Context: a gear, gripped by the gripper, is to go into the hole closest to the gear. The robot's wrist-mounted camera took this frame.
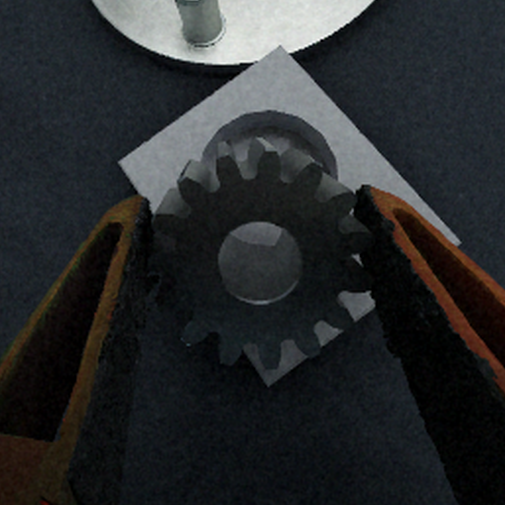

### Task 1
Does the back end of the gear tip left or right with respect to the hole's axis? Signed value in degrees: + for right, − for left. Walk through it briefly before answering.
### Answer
Leading end at [249, 225]
20 mm back along its center line: [256, 253]
If it were straight, that would be at [244, 212]
The difference has a component of 10.2 px right
At about 5.12 px/mm, that's 10.2 / 5.12 = 2.0 mm
Its back end leans asin(2.0 / 20) = 6° that way, so its leading end points left
Answer: +6

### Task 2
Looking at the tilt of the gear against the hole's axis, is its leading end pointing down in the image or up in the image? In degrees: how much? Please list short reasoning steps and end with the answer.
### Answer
Leading end at [249, 225]
20 mm back along its center line: [256, 253]
If it were straight, that would be at [244, 212]
The difference has a component of 39.6 px down in the image
At about 5.13 px/mm, that's 39.6 / 5.13 = 7.7 mm
Its back end leans asin(7.7 / 20) = 23° that way, so its leading end points up in the image
Answer: Up, 23°

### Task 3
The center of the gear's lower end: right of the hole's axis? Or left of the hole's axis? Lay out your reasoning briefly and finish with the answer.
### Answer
Leading end at [249, 225], hole at [266, 175]
Gap along the axis ≈ 30.1 mm
Pushed straight in, it lands at [254, 238]
Its miss has a component of 14.6 px left
Scale that way ≈ 3.29 px/mm
Offset = 14.6 / 3.29 = 4.4 mm
Answer: Left

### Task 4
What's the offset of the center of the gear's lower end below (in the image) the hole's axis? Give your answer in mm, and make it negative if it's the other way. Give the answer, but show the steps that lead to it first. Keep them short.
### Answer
Leading end at [249, 225], hole at [266, 175]
Gap along the axis ≈ 30.1 mm
Pushed straight in, it lands at [254, 238]
Its miss has a component of 62.7 px down in the image
Scale that way ≈ 3.23 px/mm
Offset = 62.7 / 3.23 = 19.4 mm
Answer: +19.4

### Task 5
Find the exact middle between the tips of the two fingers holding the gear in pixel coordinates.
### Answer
[251, 229]

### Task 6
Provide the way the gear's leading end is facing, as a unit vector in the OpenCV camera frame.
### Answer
[0.05, -0.11, 0.99]

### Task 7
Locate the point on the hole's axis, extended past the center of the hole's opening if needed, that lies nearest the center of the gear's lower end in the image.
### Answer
[264, 147]

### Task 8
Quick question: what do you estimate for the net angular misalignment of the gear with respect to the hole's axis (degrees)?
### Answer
23°
